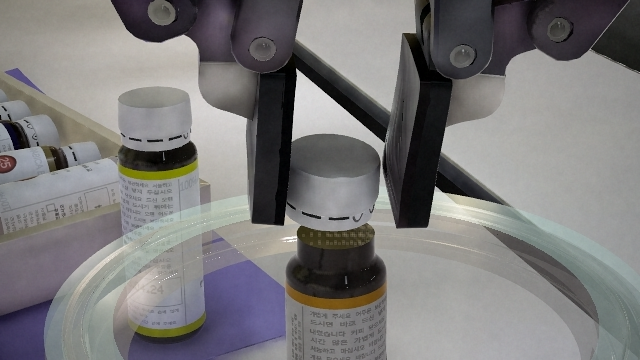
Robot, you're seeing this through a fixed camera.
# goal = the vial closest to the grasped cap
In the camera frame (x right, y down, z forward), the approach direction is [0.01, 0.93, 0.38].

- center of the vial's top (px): (335, 232)
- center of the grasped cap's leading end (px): (327, 207)
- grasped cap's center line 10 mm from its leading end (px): (331, 168)
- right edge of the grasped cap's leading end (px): (373, 210)
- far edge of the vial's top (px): (335, 216)
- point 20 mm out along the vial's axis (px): (335, 151)
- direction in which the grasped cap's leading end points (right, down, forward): [-0.08, 0.87, 0.49]
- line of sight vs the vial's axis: 65°
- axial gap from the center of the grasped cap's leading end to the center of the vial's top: 0.88 cm
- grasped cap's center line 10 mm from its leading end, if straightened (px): (327, 166)
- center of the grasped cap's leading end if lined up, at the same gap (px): (335, 197)
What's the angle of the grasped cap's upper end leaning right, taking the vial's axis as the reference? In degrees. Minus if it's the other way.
5
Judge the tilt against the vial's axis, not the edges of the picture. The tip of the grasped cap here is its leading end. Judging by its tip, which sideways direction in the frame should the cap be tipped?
Right
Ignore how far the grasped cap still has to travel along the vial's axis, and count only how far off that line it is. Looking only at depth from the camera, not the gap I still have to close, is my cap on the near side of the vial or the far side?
It's on the near side.
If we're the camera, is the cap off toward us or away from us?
toward us
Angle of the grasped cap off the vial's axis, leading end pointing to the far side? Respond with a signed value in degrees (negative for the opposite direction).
7
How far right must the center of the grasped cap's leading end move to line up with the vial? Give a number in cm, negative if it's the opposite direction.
0.18
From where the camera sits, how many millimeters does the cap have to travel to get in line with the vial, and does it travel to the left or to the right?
1.8 mm, to the right
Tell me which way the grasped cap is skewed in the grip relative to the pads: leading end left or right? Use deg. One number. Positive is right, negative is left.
1
